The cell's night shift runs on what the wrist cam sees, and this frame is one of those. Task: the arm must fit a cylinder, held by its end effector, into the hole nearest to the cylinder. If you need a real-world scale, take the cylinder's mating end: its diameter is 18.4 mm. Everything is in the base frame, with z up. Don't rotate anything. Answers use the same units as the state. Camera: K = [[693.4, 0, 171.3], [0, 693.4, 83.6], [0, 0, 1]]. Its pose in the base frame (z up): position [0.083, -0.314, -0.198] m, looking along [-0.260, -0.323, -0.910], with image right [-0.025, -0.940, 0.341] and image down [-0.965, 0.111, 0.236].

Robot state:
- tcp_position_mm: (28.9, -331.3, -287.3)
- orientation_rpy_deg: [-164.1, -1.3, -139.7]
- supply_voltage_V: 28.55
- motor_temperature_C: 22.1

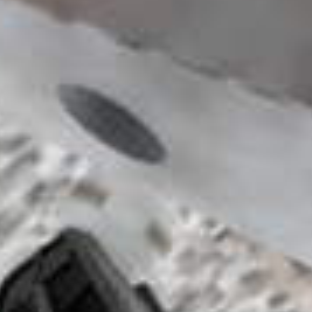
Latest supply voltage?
28.55 V
